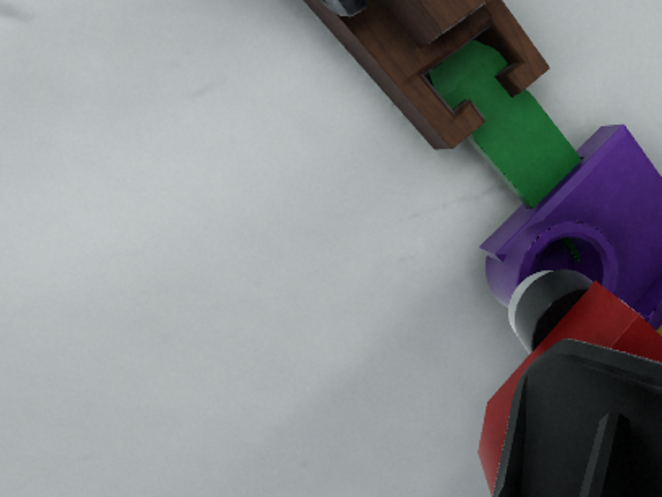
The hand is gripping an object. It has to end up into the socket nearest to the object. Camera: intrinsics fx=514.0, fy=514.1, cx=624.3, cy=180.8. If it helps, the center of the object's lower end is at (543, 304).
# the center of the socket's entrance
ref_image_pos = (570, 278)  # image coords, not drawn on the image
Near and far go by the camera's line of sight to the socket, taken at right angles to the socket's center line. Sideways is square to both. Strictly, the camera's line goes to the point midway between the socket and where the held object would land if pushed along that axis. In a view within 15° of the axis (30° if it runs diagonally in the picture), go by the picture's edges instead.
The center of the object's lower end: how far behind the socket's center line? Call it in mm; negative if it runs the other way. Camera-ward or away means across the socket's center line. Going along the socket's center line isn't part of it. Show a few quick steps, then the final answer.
Leading end at (543, 304), socket at (570, 278)
Gap along the axis ≈ 3.6 mm
Pushed straight in, it lands at (538, 301)
Its miss has a component of 19.2 px toward the viewer
Scale that way ≈ 2.96 px/mm
Offset = 19.2 / 2.96 = 6.5 mm
Answer: -6.5

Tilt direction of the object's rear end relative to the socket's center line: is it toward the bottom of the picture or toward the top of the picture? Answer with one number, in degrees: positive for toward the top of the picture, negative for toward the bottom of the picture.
-8

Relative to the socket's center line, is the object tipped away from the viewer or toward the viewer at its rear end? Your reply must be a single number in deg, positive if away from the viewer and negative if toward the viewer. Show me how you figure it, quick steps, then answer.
Leading end at (543, 304)
20 mm back along its center line: (567, 331)
If it were straight, that would be at (576, 323)
The difference has a component of 4.0 px toward the viewer
At about 3.36 px/mm, that's 4.0 / 3.36 = 1.2 mm
Its rear end leans asin(1.2 / 20) = 3° that way, so its leading end points away from the viewer
Answer: -3

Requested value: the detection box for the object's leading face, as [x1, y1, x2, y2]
[507, 269, 576, 339]

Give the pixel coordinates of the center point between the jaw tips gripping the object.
(614, 351)

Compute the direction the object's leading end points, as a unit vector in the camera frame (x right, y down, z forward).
[-0.44, -0.13, 0.89]

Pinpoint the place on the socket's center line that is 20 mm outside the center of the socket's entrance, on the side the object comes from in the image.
(605, 292)

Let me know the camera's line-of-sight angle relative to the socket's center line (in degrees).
30°
